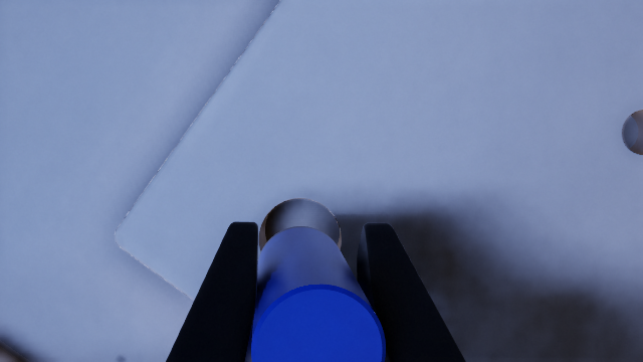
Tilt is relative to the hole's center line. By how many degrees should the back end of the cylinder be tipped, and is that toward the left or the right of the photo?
5°, toward the left.
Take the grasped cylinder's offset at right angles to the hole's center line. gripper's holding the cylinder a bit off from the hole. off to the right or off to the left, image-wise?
to the right
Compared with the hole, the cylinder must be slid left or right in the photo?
Left
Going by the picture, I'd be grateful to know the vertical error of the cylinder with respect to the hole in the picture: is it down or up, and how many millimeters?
Down, 3.3 mm
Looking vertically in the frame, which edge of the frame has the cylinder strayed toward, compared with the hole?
The bottom edge
